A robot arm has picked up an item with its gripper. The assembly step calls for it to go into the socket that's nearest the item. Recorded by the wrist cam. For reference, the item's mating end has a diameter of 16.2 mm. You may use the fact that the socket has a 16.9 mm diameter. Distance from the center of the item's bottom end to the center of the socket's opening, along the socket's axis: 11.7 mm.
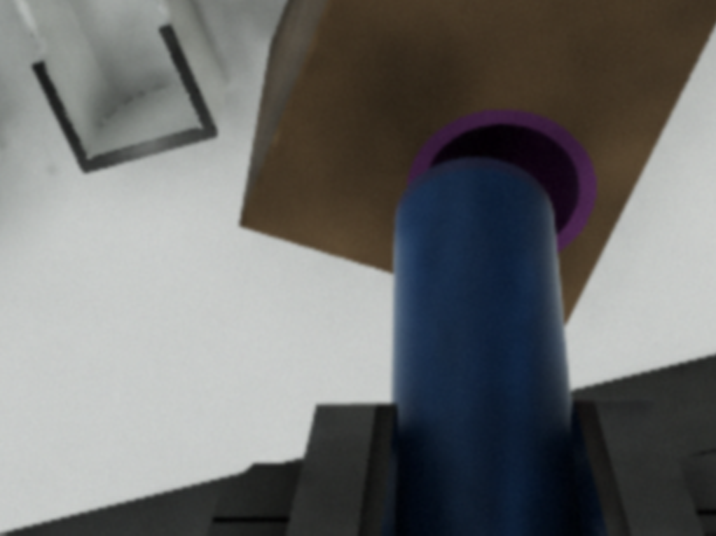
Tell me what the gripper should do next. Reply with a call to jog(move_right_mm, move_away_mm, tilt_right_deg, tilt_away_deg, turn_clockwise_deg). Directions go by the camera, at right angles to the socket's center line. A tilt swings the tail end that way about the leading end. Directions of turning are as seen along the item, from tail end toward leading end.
jog(3.0, 5.0, -1, -4, 0)
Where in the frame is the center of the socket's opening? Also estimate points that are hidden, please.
(501, 190)
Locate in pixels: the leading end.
(474, 217)
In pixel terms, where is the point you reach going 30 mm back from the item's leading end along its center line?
(483, 441)
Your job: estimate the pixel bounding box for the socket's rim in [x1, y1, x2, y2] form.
[424, 124, 579, 254]
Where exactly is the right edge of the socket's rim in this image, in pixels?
(579, 188)
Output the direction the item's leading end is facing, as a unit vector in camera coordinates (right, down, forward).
[0.00, -0.47, 0.88]
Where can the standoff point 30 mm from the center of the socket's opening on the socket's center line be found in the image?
(510, 376)
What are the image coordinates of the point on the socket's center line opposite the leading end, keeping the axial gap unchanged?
(504, 256)
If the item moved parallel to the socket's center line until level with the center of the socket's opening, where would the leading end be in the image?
(472, 152)
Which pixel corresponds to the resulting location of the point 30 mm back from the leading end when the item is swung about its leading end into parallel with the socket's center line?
(479, 423)
